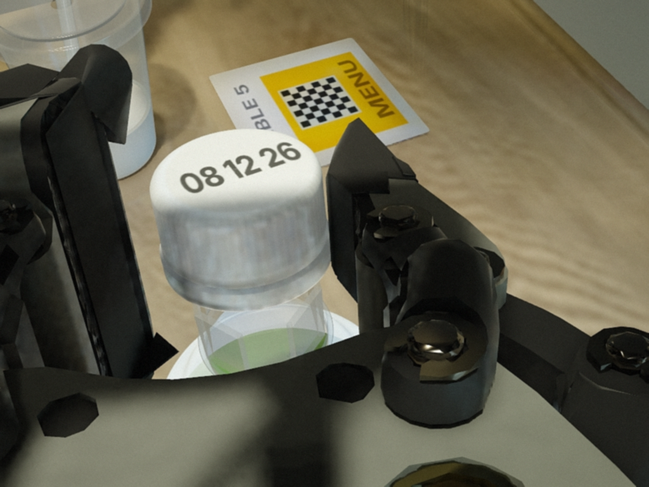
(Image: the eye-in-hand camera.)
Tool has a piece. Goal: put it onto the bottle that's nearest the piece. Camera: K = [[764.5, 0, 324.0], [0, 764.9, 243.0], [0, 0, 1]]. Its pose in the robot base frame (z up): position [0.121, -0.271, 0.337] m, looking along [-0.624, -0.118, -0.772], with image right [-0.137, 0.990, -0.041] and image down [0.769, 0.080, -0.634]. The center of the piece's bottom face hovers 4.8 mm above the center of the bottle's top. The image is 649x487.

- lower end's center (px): [249, 259]
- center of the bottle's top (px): [254, 281]
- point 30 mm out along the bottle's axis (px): [233, 173]
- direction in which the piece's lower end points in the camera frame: [0.06, 0.77, 0.63]
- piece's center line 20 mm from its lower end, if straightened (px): [235, 188]
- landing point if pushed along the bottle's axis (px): [252, 274]
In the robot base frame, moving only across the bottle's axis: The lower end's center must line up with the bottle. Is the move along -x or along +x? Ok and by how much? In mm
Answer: +x, 1.5 mm
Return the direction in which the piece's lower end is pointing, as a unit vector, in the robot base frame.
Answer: [0.19, 0.04, -0.98]
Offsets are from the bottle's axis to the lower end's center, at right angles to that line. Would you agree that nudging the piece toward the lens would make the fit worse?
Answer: No
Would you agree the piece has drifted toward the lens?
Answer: No
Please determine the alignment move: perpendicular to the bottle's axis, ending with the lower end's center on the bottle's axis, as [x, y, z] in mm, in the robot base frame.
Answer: [1.5, 0.7, 0.0]
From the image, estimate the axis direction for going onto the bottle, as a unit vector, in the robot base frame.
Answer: [0.00, 0.00, -1.00]
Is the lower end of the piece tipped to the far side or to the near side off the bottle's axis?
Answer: near side
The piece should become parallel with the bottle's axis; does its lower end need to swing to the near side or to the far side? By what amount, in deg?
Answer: far side, 11°
